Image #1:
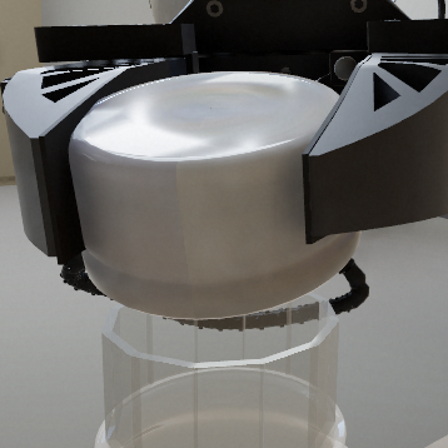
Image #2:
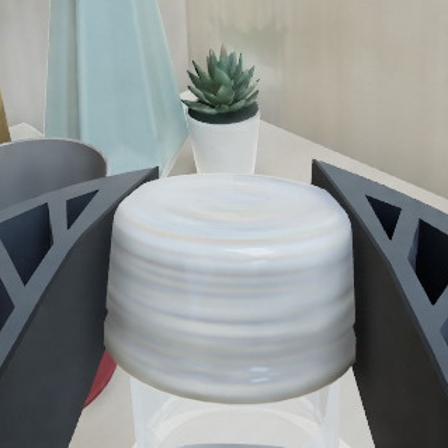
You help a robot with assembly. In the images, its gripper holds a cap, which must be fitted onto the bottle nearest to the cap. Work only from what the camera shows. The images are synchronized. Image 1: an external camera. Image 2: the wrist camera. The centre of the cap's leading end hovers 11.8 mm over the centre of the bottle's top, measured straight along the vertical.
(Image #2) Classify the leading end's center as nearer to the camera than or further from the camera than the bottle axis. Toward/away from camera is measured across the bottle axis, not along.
nearer
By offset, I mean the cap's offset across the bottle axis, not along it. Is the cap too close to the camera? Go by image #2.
Yes.
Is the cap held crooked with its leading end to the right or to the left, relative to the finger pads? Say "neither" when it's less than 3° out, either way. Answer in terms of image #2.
neither
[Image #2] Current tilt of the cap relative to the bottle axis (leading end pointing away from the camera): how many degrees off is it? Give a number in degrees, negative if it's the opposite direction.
-16
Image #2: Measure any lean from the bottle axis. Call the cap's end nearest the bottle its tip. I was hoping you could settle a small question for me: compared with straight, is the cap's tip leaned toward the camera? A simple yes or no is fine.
Yes
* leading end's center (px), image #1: (227, 236)
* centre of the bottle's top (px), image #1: (224, 314)
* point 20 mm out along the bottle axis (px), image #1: (224, 186)
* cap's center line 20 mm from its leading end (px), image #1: (211, 113)
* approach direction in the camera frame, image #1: [-0.04, 0.98, 0.19]
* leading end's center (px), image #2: (230, 329)
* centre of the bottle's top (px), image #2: (233, 379)
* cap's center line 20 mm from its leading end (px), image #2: (232, 204)
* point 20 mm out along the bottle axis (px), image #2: (228, 278)
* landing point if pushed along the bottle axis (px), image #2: (233, 389)
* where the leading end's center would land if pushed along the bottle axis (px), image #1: (226, 309)
